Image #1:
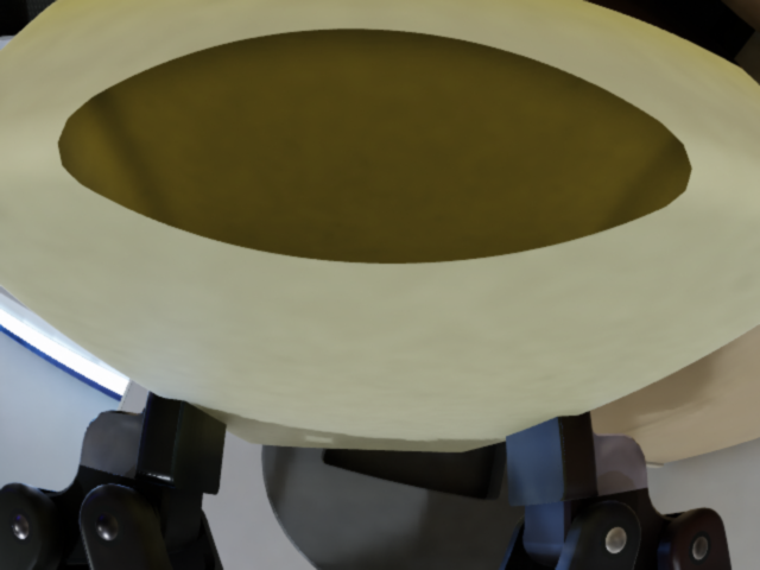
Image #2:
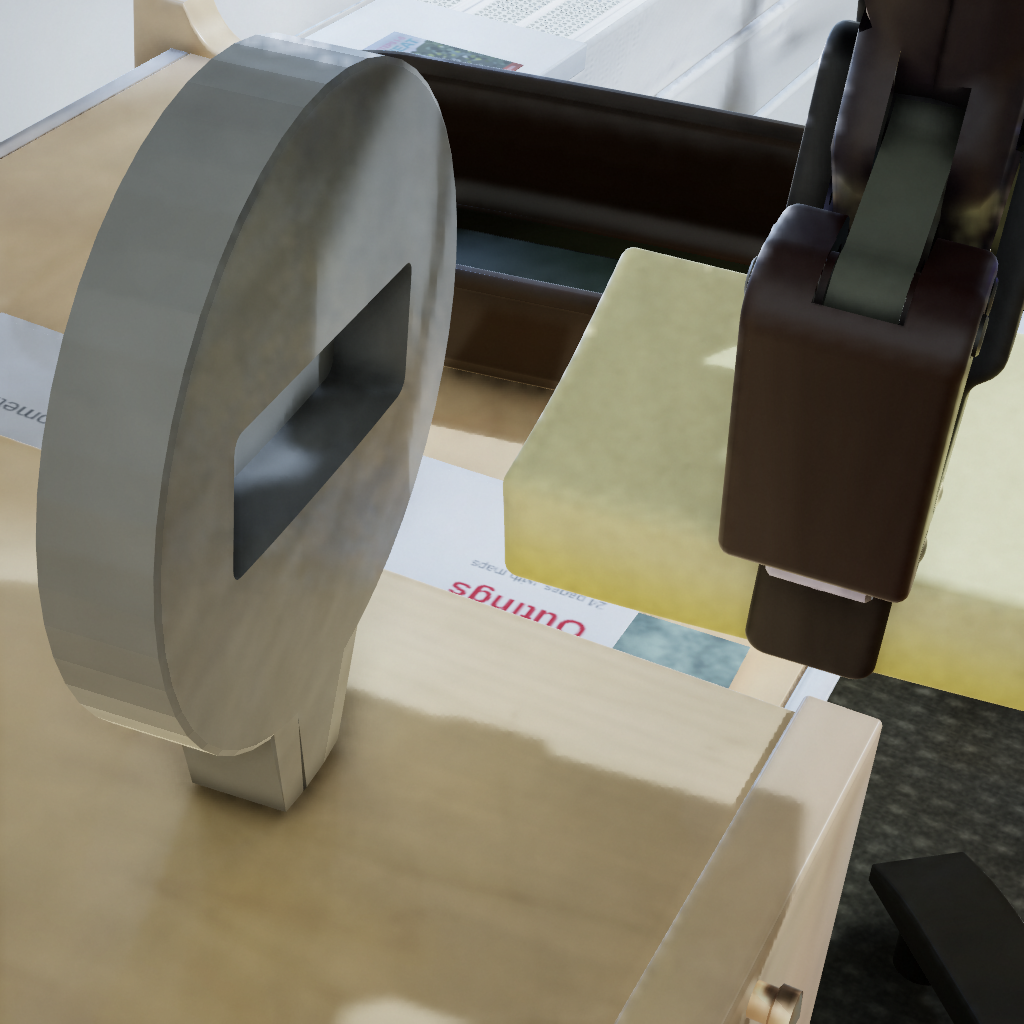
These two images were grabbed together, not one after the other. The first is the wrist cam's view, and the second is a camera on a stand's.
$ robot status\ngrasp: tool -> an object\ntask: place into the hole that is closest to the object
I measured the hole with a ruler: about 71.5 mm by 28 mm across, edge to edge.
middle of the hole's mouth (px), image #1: (419, 451)
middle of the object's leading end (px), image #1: (357, 413)
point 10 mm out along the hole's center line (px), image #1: (424, 448)
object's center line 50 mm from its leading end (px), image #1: (364, 366)
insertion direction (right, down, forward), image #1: [-0.08, 0.50, 0.86]
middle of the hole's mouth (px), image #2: (328, 413)
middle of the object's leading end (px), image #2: (563, 402)
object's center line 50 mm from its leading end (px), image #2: (839, 467)
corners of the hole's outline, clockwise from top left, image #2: (412, 257), (404, 391), (233, 589), (234, 440)
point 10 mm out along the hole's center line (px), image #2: (382, 427)
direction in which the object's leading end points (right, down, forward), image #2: [-0.94, -0.24, 0.26]
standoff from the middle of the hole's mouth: 33.8 mm
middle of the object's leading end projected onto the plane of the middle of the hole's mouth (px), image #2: (387, 357)
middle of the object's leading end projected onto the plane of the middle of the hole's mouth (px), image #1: (355, 430)
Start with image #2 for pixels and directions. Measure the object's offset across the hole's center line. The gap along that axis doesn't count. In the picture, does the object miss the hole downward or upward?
It misses upward in the picture.
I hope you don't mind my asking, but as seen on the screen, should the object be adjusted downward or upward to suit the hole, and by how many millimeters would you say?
Downward, 12.1 mm
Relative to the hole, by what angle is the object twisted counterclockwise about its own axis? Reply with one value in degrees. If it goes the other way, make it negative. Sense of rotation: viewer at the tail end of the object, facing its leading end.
+13.0
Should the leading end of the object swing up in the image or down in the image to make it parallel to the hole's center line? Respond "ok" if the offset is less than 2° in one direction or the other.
ok
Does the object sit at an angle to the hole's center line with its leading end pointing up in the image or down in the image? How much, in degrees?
down, 0.8°
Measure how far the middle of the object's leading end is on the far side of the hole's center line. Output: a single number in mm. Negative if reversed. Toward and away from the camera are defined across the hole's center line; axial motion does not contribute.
+23.0
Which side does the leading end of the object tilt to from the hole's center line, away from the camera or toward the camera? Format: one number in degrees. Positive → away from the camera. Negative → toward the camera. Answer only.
+0.6
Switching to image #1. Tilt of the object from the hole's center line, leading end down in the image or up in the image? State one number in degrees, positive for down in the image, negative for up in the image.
-1.0
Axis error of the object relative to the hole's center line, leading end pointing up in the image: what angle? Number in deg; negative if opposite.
+1.0
